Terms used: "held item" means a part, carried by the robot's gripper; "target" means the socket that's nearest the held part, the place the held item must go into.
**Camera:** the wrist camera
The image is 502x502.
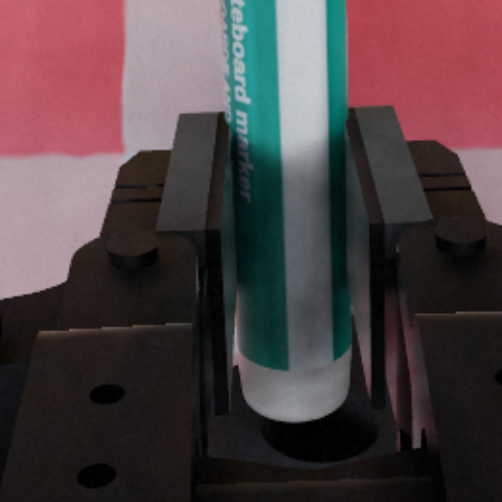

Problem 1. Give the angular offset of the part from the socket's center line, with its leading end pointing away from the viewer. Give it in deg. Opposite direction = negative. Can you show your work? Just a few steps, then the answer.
If it were straight, the part would be seen about 54° from end-on
It's seen about 56° from end-on
Its rear end leans 56 - 54 = 2° away from the viewer, so its leading end points toward the viewer
So: -2
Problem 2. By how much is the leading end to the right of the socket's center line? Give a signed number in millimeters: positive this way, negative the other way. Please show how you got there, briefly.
Leading end at (295, 394), socket at (320, 422)
Gap along the axis ≈ 2.2 mm
Pushed straight in, it lands at (296, 408)
Its miss has a component of 24.2 px to the left
Scale that way ≈ 7.33 px/mm
Offset = 24.2 / 7.33 = 3.3 mm
So: -3.3
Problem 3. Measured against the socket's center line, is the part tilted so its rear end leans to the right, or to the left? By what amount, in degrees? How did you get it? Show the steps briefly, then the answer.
Leading end at (295, 394)
50 mm back along its center line: (284, 48)
If it were straight, that would be at (289, 51)
The difference has a component of 5.1 px to the left
At about 8.12 px/mm, that's 5.1 / 8.12 = 0.6 mm
Its rear end leans asin(0.6 / 50) = 1° that way, so its leading end points to the right
So: 1° left
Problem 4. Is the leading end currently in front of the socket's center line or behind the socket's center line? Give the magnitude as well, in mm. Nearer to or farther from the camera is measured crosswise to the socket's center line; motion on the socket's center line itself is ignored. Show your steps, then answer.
Leading end at (295, 394), socket at (320, 422)
Gap along the axis ≈ 2.2 mm
Pushed straight in, it lands at (296, 408)
Its miss has a component of 14.6 px away from the viewer
Scale that way ≈ 4.57 px/mm
Offset = 14.6 / 4.57 = 3.2 mm
So: 3.2 mm behind
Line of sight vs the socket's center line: 53°
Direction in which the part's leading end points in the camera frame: [0.03, 0.94, 0.33]
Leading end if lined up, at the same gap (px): (320, 408)
